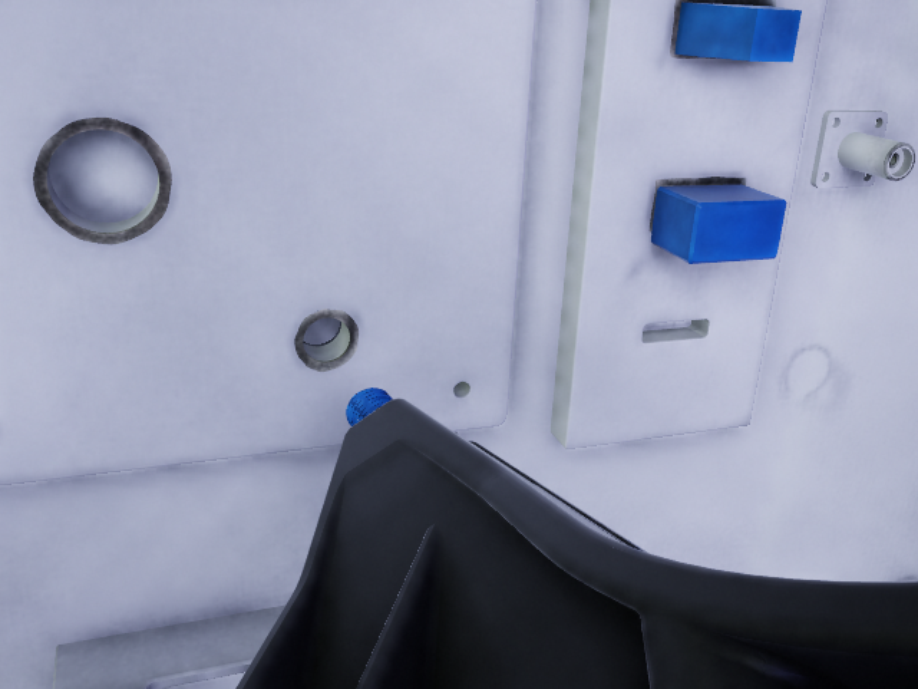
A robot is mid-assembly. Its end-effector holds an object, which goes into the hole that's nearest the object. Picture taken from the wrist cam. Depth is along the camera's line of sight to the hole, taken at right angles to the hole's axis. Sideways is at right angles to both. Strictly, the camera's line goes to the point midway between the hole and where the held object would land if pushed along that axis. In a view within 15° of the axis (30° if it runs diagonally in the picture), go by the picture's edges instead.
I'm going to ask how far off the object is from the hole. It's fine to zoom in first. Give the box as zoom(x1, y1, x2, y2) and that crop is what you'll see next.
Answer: zoom(250, 280, 440, 470)
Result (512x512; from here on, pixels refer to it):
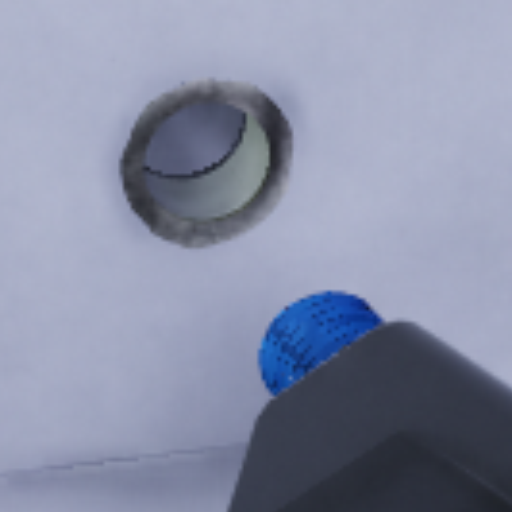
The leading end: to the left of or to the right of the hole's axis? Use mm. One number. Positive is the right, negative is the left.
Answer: 0.4
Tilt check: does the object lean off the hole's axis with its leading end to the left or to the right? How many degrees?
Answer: 5° left
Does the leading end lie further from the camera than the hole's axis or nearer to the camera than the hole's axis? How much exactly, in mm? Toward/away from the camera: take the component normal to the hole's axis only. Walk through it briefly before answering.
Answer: Leading end at [319, 348], hole at [207, 163]
Gap along the axis ≈ 28.9 mm
Pushed straight in, it lands at [223, 178]
Its miss has a component of 21.1 px further from the camera
Scale that way ≈ 12.59 px/mm
Offset = 21.1 / 12.59 = 1.7 mm
Answer: 1.7 mm further
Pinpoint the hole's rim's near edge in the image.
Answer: [178, 110]
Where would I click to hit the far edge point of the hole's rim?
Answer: [236, 214]
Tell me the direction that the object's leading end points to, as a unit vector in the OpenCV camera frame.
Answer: [-0.40, -0.30, 0.87]
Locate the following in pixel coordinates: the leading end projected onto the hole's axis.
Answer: [302, 331]
